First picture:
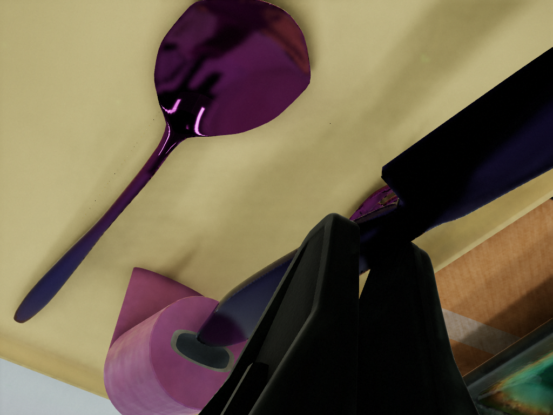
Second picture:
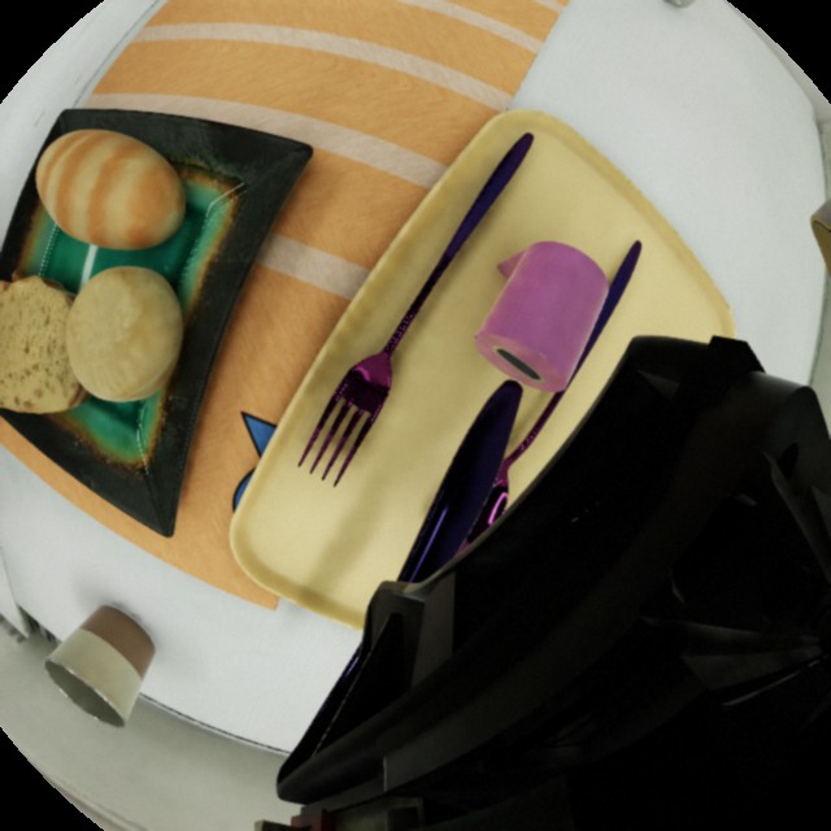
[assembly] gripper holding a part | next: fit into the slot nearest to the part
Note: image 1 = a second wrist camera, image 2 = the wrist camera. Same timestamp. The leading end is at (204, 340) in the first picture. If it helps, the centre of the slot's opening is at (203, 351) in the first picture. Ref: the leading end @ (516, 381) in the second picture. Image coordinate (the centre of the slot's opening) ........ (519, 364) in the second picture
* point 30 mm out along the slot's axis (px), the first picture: (249, 330)
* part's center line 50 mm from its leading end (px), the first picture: (276, 295)
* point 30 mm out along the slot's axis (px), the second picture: (478, 438)
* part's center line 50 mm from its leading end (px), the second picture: (455, 509)
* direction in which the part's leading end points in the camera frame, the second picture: [0.44, -0.89, 0.07]
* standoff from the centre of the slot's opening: 5.2 mm
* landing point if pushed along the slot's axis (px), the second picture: (522, 369)
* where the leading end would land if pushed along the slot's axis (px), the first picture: (197, 344)

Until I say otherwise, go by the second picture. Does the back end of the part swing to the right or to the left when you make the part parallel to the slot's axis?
left

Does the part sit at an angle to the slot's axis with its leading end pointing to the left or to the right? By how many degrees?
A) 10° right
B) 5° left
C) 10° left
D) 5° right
B

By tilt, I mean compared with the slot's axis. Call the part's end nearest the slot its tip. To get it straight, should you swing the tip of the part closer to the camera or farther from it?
farther

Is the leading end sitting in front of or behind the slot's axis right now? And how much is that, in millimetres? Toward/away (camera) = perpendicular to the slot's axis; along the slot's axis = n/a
behind, 2.3 mm

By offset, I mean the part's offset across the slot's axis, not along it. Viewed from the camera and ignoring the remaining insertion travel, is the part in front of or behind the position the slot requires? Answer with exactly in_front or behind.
behind

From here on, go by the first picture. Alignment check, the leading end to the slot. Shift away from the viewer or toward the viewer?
away

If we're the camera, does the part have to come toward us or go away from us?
away from us
